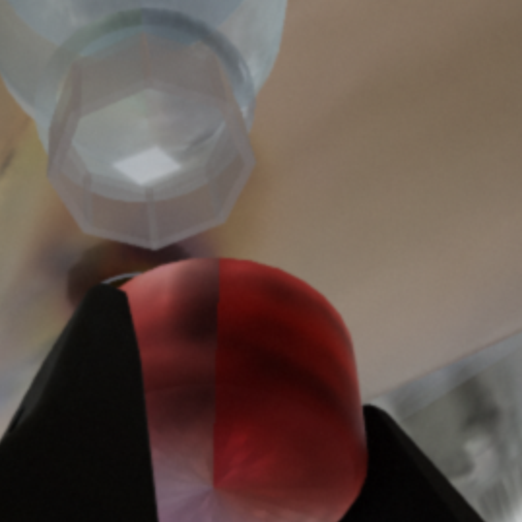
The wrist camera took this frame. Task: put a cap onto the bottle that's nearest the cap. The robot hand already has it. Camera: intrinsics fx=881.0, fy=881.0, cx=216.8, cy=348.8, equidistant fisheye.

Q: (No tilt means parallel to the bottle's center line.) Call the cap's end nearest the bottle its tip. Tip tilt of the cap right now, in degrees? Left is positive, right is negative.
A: -8°

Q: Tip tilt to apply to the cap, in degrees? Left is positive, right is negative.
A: +8°

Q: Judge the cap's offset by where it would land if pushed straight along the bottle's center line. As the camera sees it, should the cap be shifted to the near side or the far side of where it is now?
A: the near side

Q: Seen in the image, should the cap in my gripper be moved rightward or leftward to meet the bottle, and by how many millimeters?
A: Leftward, 4.5 mm

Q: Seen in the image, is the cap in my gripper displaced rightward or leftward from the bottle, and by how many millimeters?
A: Rightward, 4.5 mm

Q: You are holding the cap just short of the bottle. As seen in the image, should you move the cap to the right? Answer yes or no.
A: No

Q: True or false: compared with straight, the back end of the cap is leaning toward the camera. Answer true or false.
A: true

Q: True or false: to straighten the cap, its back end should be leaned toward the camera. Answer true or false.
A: false
